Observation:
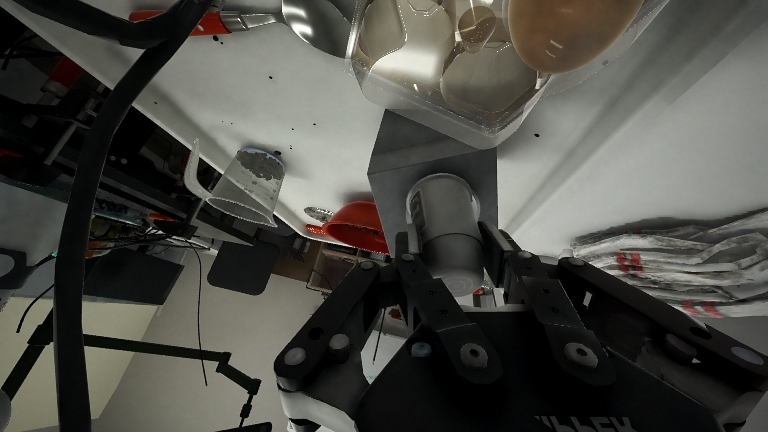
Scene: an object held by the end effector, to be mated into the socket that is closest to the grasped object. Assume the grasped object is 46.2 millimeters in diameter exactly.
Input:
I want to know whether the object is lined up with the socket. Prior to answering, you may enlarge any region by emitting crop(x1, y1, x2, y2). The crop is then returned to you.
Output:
crop(300, 130, 530, 360)
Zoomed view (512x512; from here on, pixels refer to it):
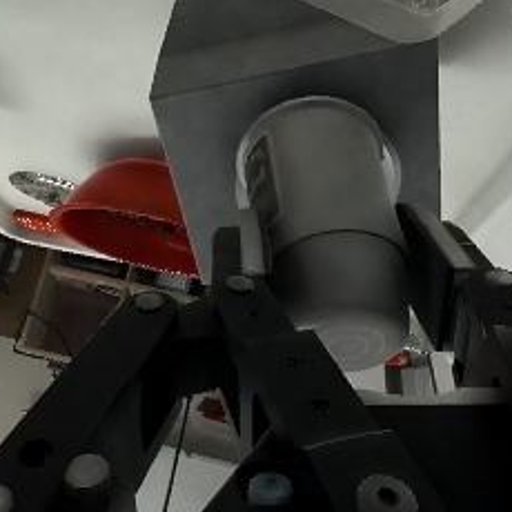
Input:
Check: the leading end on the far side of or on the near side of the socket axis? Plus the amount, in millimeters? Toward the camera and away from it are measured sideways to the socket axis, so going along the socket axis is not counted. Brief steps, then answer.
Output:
Leading end at (308, 155), socket at (317, 186)
Gap along the axis ≈ 5.1 mm
Pushed straight in, it lands at (306, 148)
Its miss has a component of 39.7 px to the near side
Scale that way ≈ 2.58 px/mm
Offset = 39.7 / 2.58 = 15.4 mm
Answer: 15.4 mm to the near side
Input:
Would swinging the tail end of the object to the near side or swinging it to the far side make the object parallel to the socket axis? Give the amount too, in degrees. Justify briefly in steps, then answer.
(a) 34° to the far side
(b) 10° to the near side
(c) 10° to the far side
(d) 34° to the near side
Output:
Leading end at (308, 155)
50 mm back along its center line: (334, 276)
If it were straight, that would be at (334, 250)
The difference has a component of 27.7 px to the far side
At about 3.07 px/mm, that's 27.7 / 3.07 = 9.0 mm
Its tail end leans asin(9.0 / 50) = 10° that way, so its leading end points to the near side
Answer: b
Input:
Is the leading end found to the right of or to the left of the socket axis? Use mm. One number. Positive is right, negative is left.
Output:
-0.2
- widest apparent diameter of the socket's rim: 153 px
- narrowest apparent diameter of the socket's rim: 126 px
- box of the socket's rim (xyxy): [242, 118, 393, 246]
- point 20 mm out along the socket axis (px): (326, 219)
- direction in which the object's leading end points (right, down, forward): [0.01, -0.67, 0.74]
